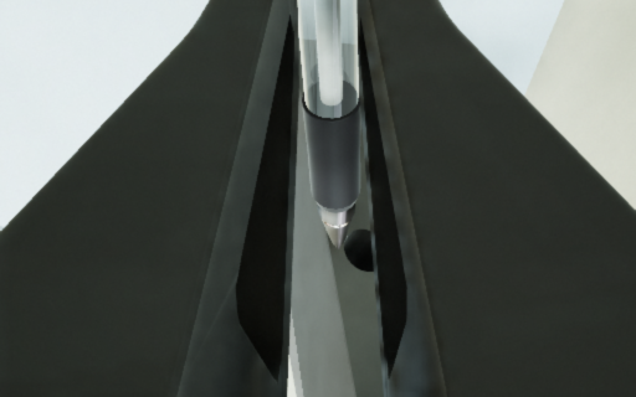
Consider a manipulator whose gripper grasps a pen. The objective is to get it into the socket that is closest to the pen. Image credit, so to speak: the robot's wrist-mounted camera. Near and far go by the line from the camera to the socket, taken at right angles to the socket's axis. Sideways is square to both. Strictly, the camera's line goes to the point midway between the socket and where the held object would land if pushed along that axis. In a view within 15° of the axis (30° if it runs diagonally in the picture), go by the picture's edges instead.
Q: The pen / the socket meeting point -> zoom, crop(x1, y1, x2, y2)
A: crop(280, 110, 500, 330)
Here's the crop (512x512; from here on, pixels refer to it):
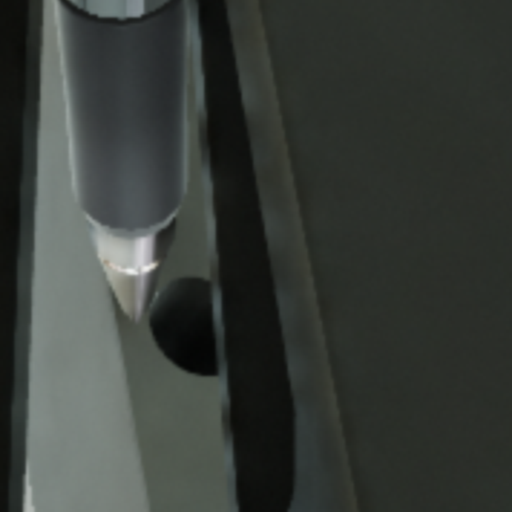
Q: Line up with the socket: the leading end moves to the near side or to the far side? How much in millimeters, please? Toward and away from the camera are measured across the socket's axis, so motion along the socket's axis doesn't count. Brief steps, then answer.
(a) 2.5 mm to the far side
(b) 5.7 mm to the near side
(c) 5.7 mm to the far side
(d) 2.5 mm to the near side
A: Leading end at (136, 320), socket at (200, 325)
Gap along the axis ≈ 1.4 mm
Pushed straight in, it lands at (131, 325)
Its miss has a component of 44.4 px to the near side
Scale that way ≈ 7.83 px/mm
Offset = 44.4 / 7.83 = 5.7 mm
Answer: c
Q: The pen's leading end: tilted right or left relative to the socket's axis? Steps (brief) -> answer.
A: Leading end at (136, 320)
30 mm back along its center line: (128, 150)
If it were straight, that would be at (249, 177)
The difference has a component of 109.5 px left
At about 11.18 px/mm, that's 109.5 / 11.18 = 9.8 mm
Its rear end leans asin(9.8 / 30) = 19° that way, so its leading end points right
Answer: right
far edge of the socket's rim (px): (228, 291)
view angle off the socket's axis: 34°
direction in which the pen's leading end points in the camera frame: [0.05, 0.56, 0.82]
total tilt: 21°
